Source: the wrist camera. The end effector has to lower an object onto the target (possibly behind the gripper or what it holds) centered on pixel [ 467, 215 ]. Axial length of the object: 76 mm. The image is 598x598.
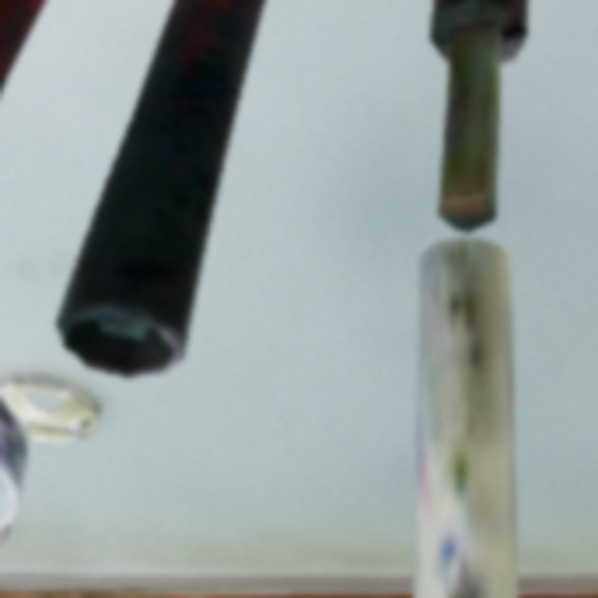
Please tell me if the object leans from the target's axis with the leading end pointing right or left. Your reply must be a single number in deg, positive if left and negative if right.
1
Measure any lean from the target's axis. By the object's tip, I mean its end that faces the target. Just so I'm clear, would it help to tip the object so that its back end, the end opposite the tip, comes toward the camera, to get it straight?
Yes
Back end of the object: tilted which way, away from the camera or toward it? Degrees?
Away from the camera, 6°
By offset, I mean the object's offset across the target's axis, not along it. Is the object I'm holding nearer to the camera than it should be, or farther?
It's farther than it should be.
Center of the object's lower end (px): (465, 262)
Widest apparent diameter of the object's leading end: 91 px
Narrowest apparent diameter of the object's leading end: 47 px
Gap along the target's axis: 6.2 mm
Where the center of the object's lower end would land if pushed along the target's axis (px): (466, 227)
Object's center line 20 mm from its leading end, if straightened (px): (463, 388)
